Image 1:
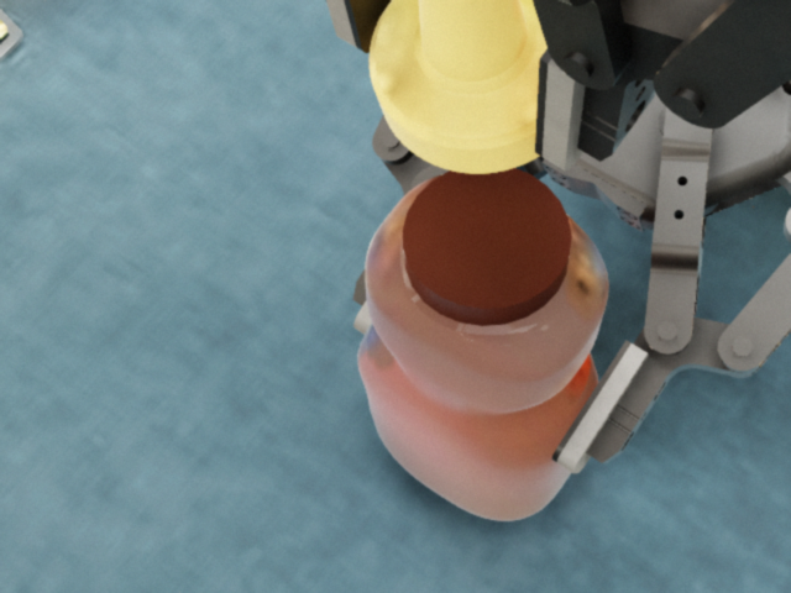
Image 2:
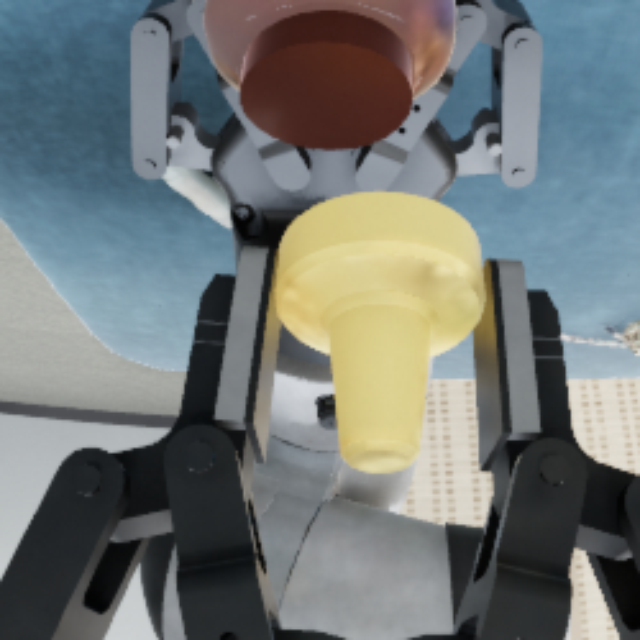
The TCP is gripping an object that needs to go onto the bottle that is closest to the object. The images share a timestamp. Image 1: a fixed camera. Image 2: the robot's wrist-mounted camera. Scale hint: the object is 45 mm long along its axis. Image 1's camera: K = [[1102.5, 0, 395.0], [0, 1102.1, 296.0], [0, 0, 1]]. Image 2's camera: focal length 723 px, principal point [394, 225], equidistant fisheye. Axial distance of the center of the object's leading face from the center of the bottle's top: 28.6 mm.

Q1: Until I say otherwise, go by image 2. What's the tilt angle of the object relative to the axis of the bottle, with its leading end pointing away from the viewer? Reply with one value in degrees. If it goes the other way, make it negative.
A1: 10
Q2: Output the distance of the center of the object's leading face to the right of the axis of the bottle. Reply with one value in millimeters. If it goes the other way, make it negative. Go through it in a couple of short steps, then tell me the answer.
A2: Leading end at [380, 257], bottle at [325, 101]
Gap along the axis ≈ 28.6 mm
Pushed straight on, it lands at [380, 143]
Its miss has a component of 56.0 px to the right
Scale that way ≈ 4.59 px/mm
Offset = 56.0 / 4.59 = 12.2 mm
Answer: 12.2
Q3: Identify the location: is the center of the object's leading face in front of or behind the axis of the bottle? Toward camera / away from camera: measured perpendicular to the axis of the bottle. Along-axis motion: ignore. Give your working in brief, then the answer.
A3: Image 2: leading end at [380, 257], bottle at [325, 101]
Image 1: leading end at [481, 80], bottle at [486, 233]
Let g be the gap along the axis, d the offset away from image 2's camera, and s the offset to the right in image 2
s ≈ 12.2 mm
In image 2 it looks 31.1 mm out along the axis: 0.78 g + 0.62 d - 0.03 s = 31.1
In image 1 it looks -2.8 mm across the axis (right is positive): 0.52 d - 0.85 s = -2.8
Solving: g = 28.8 mm, d = 14.6 mm
Answer: behind
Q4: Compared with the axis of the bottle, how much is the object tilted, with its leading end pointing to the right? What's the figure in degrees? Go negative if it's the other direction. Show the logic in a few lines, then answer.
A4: Leading end at [380, 257]
30 mm back along its center line: [378, 388]
If it were straight, that would be at [380, 398]
The difference has a component of 3.0 px to the left
At about 5.35 px/mm, that's 3.0 / 5.35 = 0.6 mm
Its rear end leans asin(0.6 / 30) = 1° that way, so its leading end points to the right
Answer: 1
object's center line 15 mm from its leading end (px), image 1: [477, 41]
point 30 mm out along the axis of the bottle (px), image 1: [491, 154]
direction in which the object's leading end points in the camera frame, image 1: [0.13, 0.31, 0.94]
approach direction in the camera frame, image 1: [0.04, 0.45, 0.89]
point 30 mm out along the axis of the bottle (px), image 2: [319, 227]
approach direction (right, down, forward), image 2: [-0.01, -0.88, 0.48]
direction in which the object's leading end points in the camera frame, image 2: [0.00, -0.78, 0.63]
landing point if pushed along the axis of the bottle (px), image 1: [478, 160]
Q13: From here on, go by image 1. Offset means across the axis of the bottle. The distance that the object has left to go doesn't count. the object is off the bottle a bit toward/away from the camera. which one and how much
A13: away, 18.9 mm
